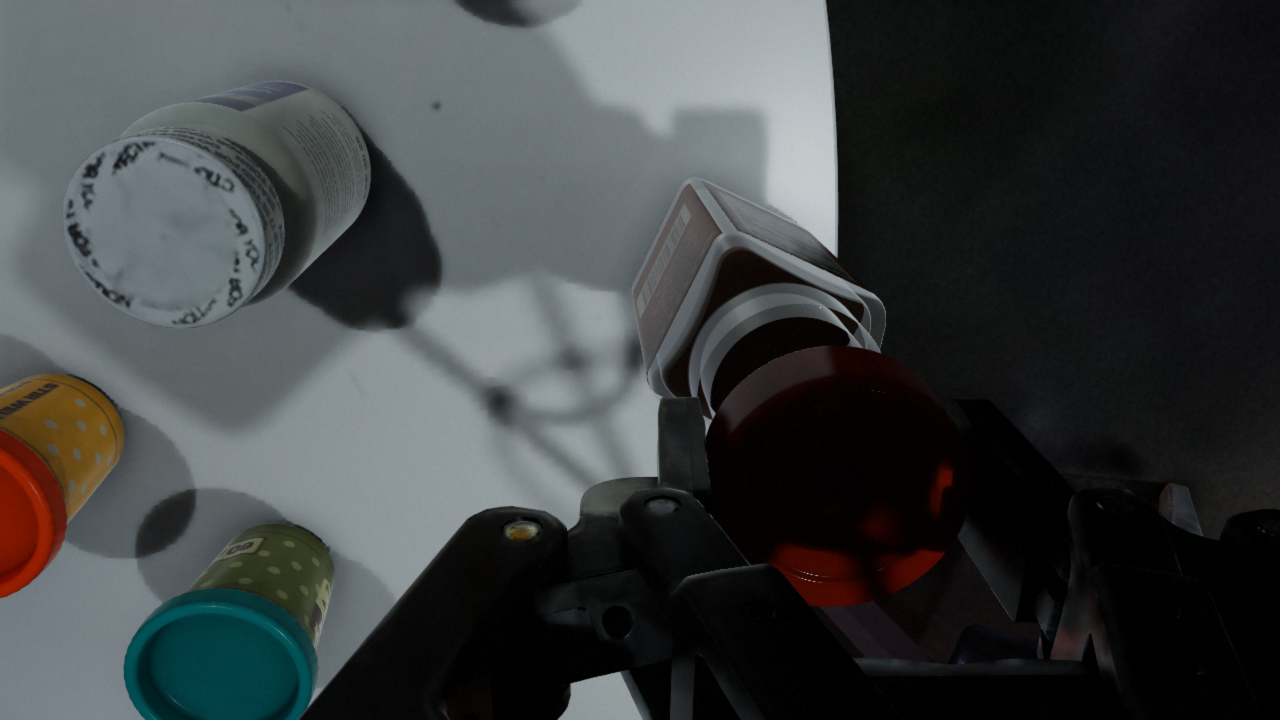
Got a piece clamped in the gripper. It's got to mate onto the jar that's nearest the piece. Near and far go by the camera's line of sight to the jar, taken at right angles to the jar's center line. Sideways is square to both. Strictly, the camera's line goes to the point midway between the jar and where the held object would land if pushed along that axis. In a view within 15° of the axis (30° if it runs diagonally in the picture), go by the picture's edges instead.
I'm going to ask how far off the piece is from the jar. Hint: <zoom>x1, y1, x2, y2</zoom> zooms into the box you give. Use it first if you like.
<zoom>620, 180, 1080, 640</zoom>
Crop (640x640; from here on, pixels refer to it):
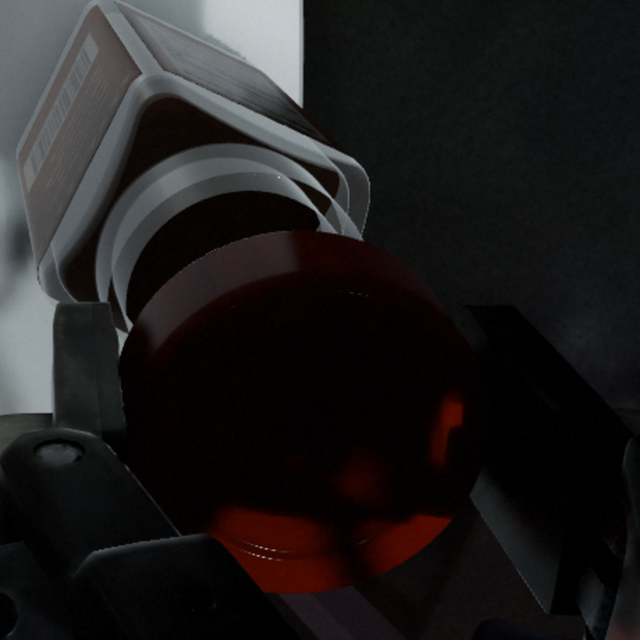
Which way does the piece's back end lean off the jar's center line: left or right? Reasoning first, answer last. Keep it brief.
Leading end at (285, 390)
10 mm back along its center line: (301, 429)
If it were straight, that would be at (305, 427)
The difference has a component of 4.6 px left
At about 8.32 px/mm, that's 4.6 / 8.32 = 0.6 mm
Its back end leans asin(0.6 / 10) = 3° that way, so its leading end points right
So: left
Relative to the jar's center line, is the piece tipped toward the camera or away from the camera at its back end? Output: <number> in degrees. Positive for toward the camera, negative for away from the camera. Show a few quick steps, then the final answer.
Leading end at (285, 390)
10 mm back along its center line: (301, 429)
If it were straight, that would be at (305, 427)
The difference has a component of 0.2 px away from the camera
At about 7.2 px/mm, that's 0.2 / 7.2 = 0.0 mm
Its back end leans asin(0.0 / 10) = 0° that way
So: 0
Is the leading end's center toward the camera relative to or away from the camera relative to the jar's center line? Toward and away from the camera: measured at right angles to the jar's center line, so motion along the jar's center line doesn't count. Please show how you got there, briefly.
Leading end at (285, 390), jar at (240, 302)
Gap along the axis ≈ 20.2 mm
Pushed straight on, it lands at (251, 327)
Its miss has a component of 27.2 px away from the camera
Scale that way ≈ 6.35 px/mm
Offset = 27.2 / 6.35 = 4.3 mm
So: away
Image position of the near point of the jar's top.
(179, 190)
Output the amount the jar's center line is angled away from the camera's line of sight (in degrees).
26
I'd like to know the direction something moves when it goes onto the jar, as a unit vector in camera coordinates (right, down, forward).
[-0.06, -0.34, 0.94]
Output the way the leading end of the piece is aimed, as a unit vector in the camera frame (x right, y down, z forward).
[-0.01, -0.37, 0.93]
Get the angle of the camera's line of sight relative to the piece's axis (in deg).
30
